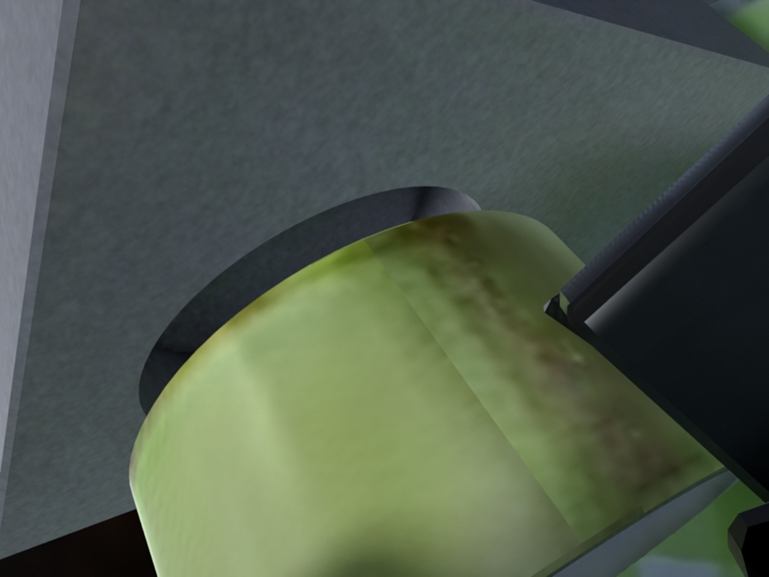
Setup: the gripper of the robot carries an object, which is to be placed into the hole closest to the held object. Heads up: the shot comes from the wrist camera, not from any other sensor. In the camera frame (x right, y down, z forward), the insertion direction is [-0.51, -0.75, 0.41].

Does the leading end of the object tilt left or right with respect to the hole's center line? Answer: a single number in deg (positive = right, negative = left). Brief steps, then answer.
Leading end at (373, 394)
30 mm back along its center line: (466, 547)
If it were straight, that would be at (468, 550)
The difference has a component of 0.7 px left
At about 6.48 px/mm, that's 0.7 / 6.48 = 0.1 mm
Its rear end leans asin(0.1 / 30) = 0° that way
Answer: 0
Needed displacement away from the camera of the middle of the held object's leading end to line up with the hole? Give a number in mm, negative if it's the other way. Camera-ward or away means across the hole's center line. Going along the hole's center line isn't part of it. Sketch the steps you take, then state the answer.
Leading end at (373, 394), hole at (329, 326)
Gap along the axis ≈ 26.1 mm
Pushed straight in, it lands at (305, 283)
Its miss has a component of 48.1 px towards the camera
Scale that way ≈ 2.08 px/mm
Offset = 48.1 / 2.08 = 23.1 mm
Answer: 23.1
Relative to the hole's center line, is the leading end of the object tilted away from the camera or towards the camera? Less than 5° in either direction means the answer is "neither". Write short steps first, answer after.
If it were straight, the object would be seen about 73° from end-on
It's seen about 65° from end-on
Its rear end leans 73 - 65 = 8° towards the camera, so its leading end points away from the camera
Answer: Away
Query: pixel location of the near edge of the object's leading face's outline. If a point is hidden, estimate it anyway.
(297, 268)
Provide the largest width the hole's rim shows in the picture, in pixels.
393 px
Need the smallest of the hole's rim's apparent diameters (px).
166 px
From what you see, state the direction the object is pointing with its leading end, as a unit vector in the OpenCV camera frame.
[-0.48, -0.69, 0.54]
